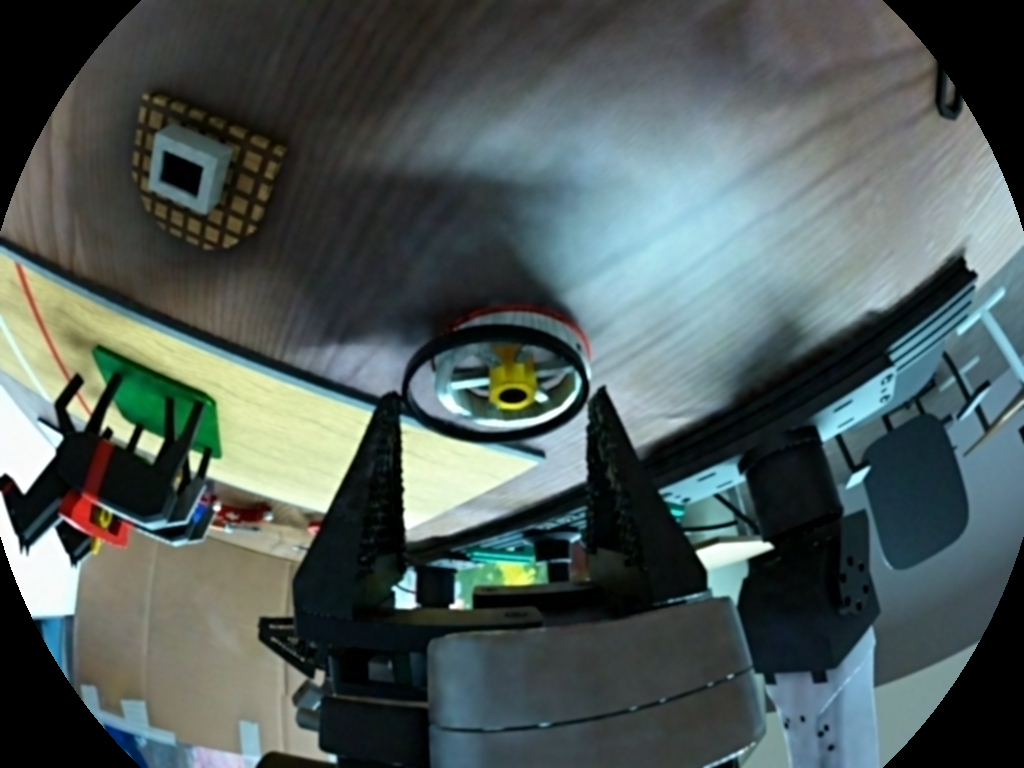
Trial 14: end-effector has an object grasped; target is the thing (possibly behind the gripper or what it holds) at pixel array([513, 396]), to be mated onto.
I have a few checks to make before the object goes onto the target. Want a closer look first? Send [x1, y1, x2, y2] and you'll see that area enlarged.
[370, 220, 700, 550]
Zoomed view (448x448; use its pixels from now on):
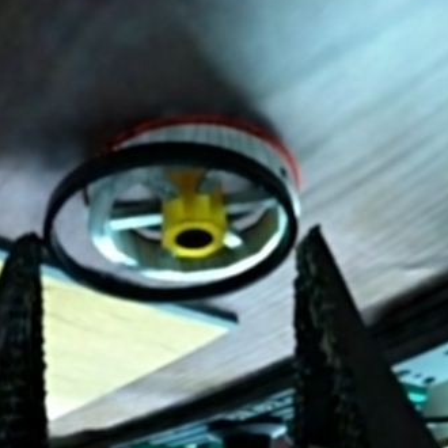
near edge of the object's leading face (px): [164, 139]
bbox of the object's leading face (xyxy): [44, 140, 294, 289]
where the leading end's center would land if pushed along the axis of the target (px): [170, 225]
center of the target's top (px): [194, 239]
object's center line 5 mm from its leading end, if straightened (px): [170, 244]
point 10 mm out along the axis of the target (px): [196, 268]
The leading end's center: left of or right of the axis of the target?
left
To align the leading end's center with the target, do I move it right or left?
right
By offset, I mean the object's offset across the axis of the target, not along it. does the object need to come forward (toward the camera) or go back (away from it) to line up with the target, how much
back, 8 mm
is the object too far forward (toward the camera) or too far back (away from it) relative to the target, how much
too far forward, 8 mm
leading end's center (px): [170, 230]
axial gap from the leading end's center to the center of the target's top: 2 mm
